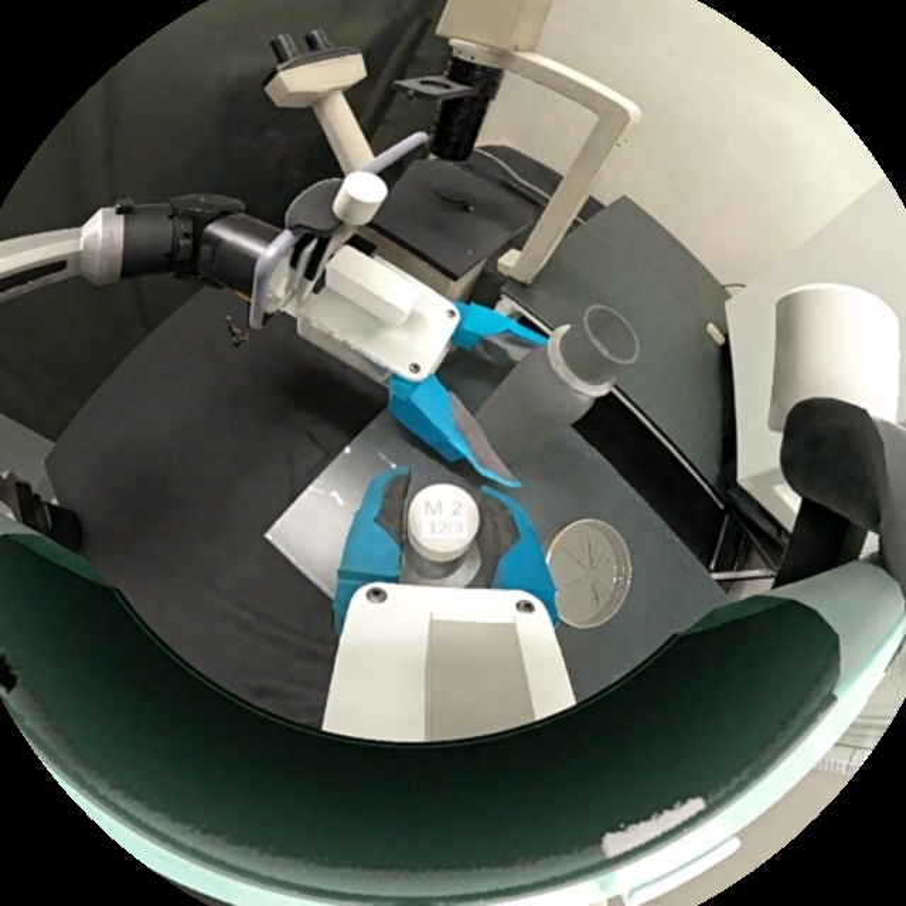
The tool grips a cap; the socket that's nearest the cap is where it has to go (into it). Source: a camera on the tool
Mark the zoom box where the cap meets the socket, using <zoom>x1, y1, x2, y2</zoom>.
<zoom>350, 440, 540, 630</zoom>
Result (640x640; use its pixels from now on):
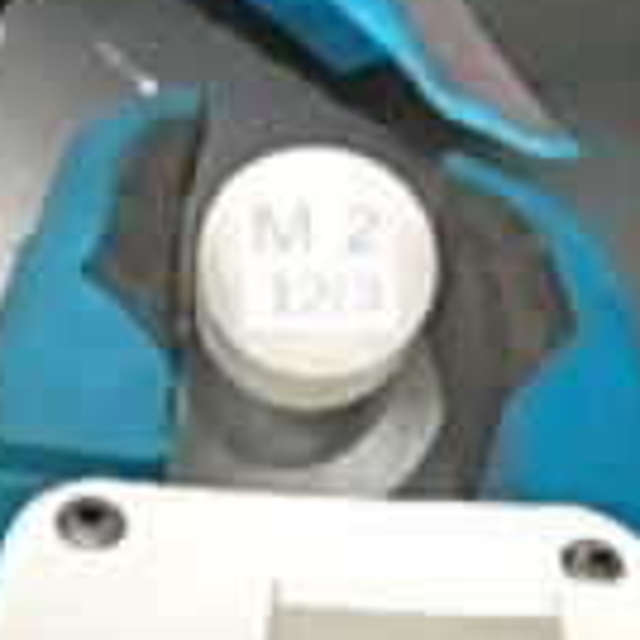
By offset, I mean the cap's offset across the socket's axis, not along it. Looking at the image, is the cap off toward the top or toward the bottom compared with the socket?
It's off toward the top of the image.
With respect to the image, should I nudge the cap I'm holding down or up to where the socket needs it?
down
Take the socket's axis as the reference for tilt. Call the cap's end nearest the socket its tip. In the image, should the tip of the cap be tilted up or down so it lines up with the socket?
up
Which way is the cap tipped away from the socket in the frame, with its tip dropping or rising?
dropping
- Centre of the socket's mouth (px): (289, 361)
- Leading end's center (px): (307, 298)
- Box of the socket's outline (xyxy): [180, 252, 395, 470]
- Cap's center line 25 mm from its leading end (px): (317, 261)
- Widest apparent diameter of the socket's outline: 218 px
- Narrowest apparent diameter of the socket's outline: 213 px
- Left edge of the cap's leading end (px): (195, 299)
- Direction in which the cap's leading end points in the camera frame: [-0.09, 0.44, 0.89]
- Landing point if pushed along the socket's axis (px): (286, 305)
